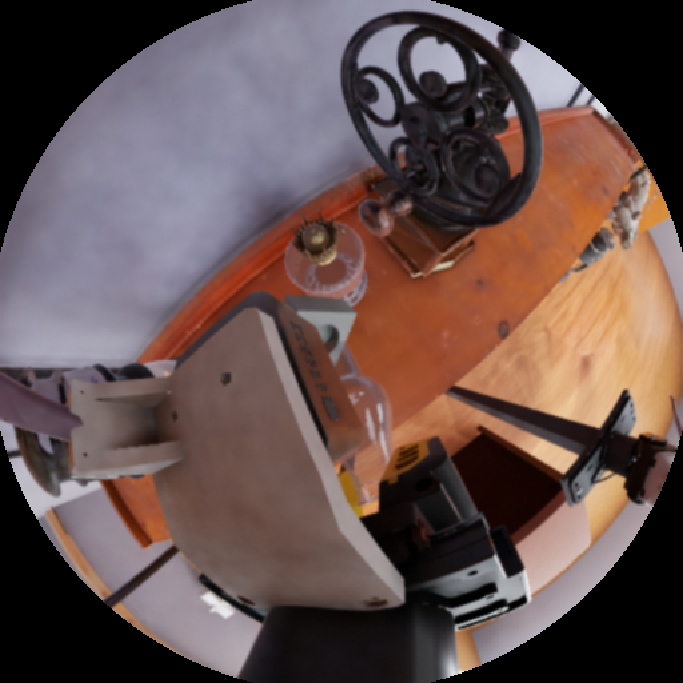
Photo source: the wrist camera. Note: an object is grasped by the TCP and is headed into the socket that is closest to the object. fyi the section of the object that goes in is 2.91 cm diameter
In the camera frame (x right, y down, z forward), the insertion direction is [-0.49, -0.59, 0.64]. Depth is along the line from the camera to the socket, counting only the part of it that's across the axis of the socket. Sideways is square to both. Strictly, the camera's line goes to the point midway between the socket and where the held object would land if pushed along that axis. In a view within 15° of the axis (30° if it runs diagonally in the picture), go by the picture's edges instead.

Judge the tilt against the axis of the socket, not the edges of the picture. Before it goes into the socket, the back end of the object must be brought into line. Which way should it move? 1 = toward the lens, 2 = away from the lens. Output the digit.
1
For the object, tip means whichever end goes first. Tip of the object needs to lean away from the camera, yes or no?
Yes
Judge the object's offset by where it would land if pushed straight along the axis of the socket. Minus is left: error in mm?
2.1 mm
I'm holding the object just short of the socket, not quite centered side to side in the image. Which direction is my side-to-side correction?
Leftward.
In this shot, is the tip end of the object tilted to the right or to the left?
It's tilted to the right.
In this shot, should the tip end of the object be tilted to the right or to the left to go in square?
It should be tilted to the left.
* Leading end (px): (330, 351)
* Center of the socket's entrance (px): (320, 342)
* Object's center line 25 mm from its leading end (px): (341, 380)
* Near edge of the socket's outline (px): (311, 330)
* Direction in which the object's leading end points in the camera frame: [-0.30, -0.76, 0.58]
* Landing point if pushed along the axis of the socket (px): (323, 341)
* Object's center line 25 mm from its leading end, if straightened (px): (348, 374)
